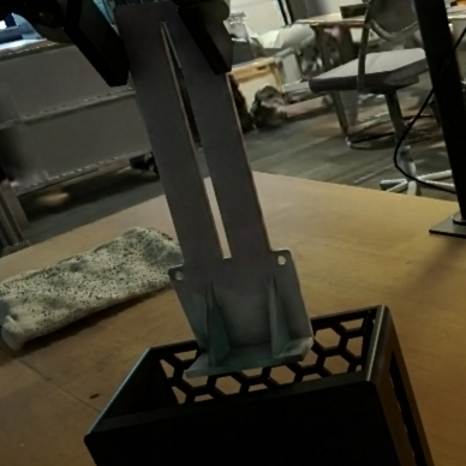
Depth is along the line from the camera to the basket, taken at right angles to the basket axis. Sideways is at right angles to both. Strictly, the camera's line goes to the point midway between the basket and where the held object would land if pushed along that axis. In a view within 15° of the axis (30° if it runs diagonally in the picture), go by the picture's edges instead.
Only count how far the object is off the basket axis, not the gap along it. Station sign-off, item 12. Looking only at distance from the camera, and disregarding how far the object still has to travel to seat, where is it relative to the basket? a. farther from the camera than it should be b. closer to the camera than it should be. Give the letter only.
b
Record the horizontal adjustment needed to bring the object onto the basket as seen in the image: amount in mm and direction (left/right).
1.3 mm left
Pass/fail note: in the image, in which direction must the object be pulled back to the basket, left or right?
Left
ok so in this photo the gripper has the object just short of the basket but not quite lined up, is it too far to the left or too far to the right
too far to the right
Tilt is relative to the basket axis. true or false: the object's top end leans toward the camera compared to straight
false
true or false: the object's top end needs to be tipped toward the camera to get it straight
true
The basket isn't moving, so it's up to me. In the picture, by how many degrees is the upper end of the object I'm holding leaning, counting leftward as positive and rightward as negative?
-6°
